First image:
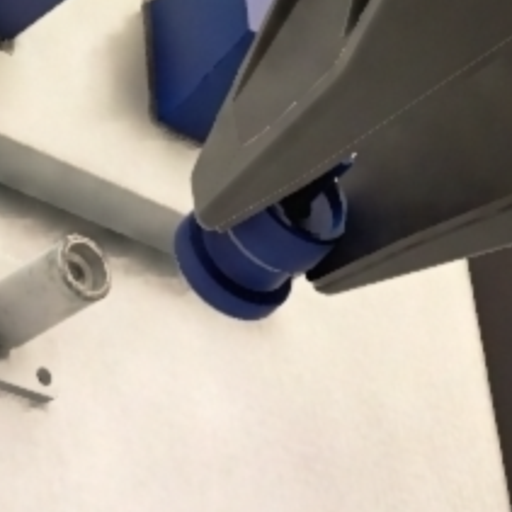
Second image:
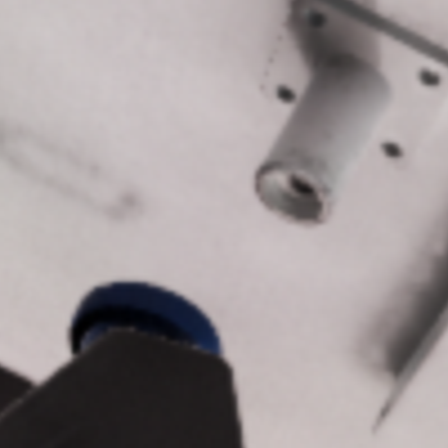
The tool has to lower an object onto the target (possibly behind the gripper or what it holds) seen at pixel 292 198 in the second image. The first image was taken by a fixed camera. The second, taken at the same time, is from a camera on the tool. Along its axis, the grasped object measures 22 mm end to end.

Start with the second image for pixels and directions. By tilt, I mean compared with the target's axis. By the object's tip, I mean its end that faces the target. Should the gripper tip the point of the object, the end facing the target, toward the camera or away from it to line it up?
Toward the camera
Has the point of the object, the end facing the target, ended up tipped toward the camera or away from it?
Away from it
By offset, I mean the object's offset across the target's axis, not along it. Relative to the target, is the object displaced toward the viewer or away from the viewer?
Away from the viewer
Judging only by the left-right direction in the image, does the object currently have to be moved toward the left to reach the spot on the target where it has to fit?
No
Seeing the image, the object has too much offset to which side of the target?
The left
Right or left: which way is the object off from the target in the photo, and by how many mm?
Left, 5.4 mm
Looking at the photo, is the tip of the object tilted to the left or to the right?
To the left.
